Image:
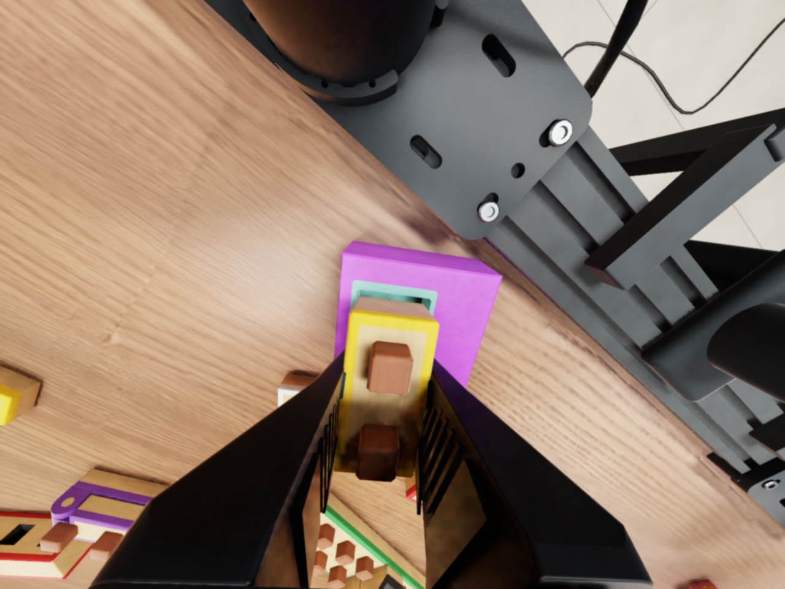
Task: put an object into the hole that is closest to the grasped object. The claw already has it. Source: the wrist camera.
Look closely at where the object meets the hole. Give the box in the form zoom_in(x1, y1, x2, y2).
zoom_in(230, 210, 530, 510)
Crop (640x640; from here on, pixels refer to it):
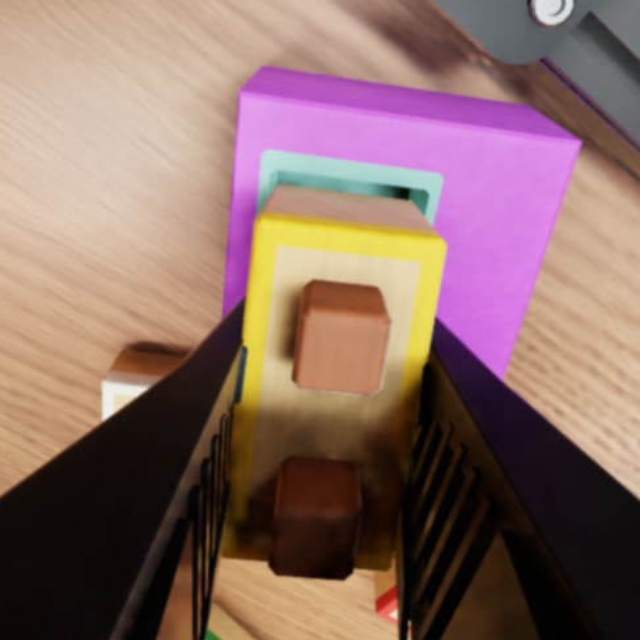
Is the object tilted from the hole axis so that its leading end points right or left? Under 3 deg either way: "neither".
neither
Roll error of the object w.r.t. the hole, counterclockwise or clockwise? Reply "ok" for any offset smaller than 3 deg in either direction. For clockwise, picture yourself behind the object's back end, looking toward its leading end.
ok
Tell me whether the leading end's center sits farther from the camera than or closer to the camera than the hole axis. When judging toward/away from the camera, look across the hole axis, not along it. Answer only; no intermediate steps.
closer
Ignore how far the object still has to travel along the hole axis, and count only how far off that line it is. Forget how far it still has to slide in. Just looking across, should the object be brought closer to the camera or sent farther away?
farther away
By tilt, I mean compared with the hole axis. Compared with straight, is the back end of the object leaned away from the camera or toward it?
Toward the camera
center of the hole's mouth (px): [330, 306]
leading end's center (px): [327, 325]
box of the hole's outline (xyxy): [246, 168, 430, 418]
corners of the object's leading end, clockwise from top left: [274, 182], [416, 200], [375, 454], [245, 442]
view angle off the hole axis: 35 deg
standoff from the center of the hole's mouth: 8.3 mm
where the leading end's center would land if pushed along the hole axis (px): [328, 304]
